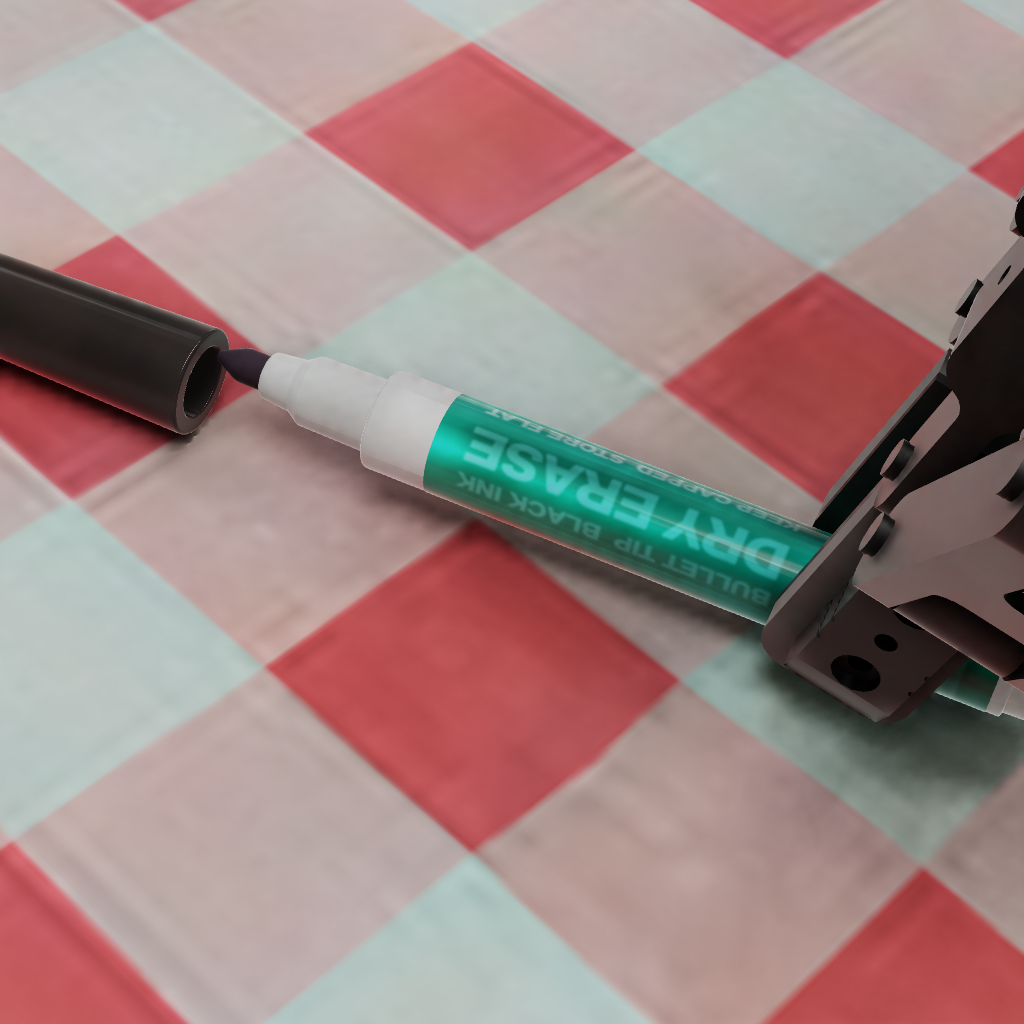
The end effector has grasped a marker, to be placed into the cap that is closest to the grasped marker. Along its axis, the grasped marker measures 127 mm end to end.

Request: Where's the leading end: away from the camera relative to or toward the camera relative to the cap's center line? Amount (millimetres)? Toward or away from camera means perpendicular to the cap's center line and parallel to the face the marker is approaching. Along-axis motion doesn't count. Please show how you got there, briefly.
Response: Leading end at [218, 355], cap at [202, 382]
Gap along the axis ≈ 1.9 mm
Pushed straight in, it lands at [207, 350]
Its miss has a component of 7.4 px toward the camera
Scale that way ≈ 2.57 px/mm
Offset = 7.4 / 2.57 = 2.9 mm
Answer: Toward, 2.9 mm
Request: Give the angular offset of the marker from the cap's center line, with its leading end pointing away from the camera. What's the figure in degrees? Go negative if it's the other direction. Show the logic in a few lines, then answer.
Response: Leading end at [218, 355]
50 mm back along its center line: [535, 477]
If it were straight, that would be at [534, 475]
The difference has a component of 1.2 px away from the camera
At about 1.58 px/mm, that's 1.2 / 1.58 = 0.8 mm
Its back end leans asin(0.8 / 50) = 1° that way, so its leading end points toward the camera
Answer: -1
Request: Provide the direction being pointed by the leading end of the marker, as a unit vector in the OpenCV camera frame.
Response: [-0.91, -0.36, 0.21]
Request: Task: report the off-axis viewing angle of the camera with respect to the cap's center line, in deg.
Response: 68°
